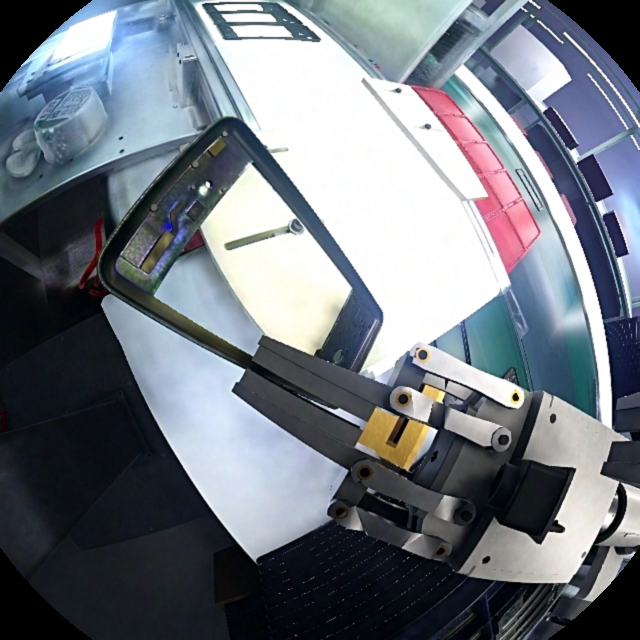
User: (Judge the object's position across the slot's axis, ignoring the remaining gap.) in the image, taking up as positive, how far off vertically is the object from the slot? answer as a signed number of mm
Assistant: +3 mm
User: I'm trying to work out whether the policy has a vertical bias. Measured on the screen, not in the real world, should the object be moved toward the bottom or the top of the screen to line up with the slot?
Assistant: Bottom
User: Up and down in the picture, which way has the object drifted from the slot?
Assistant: Up
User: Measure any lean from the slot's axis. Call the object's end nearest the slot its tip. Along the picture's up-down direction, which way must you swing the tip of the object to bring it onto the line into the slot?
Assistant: Downward
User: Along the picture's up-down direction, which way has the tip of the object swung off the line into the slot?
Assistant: Upward
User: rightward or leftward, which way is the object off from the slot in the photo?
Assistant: leftward
